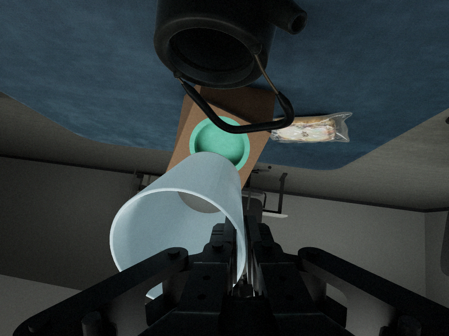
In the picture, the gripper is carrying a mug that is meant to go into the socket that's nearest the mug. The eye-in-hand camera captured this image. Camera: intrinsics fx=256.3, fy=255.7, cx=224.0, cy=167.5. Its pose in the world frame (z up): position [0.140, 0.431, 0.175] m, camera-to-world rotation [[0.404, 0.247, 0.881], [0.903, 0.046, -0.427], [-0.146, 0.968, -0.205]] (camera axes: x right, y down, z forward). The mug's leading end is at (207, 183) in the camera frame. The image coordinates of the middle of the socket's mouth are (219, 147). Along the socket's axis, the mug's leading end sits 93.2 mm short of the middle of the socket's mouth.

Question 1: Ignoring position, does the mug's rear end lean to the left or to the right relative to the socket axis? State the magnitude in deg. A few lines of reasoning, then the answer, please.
Leading end at (207, 183)
50 mm back along its center line: (196, 207)
If it were straight, that would be at (192, 206)
The difference has a component of 3.9 px to the right
At about 1.3 px/mm, that's 3.9 / 1.3 = 3.0 mm
Its rear end leans asin(3.0 / 50) = 3° that way, so its leading end points to the left
Answer: Right, 3°
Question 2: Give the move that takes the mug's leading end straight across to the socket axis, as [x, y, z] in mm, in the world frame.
[-8.8, -4.4, -12.2]
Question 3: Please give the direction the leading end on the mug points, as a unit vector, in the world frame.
[0.80, -0.33, -0.50]
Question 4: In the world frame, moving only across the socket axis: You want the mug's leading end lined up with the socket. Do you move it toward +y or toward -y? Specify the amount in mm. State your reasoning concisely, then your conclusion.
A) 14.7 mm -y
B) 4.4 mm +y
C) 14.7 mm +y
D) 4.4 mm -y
Move to the right ≈ -5.8 mm, along [0.28, 0.96, -0.07]
Move toward the bottom of the picture ≈ -14.5 mm, along [0.49, -0.08, 0.87]
y: -5.8 × 0.96 + -14.5 × -0.08 = -4.4 mm
Answer: D
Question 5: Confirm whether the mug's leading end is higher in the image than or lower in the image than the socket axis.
Lower
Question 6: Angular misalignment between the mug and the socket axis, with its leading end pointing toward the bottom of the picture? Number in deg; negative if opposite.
0
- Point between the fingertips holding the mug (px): (241, 235)
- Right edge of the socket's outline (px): (244, 148)
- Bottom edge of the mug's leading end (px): (208, 213)
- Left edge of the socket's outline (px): (194, 146)
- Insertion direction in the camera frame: [0.16, -0.29, 0.94]
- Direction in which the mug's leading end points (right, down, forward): [0.10, -0.30, 0.95]
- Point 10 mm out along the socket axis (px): (217, 148)
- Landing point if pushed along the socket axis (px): (223, 158)
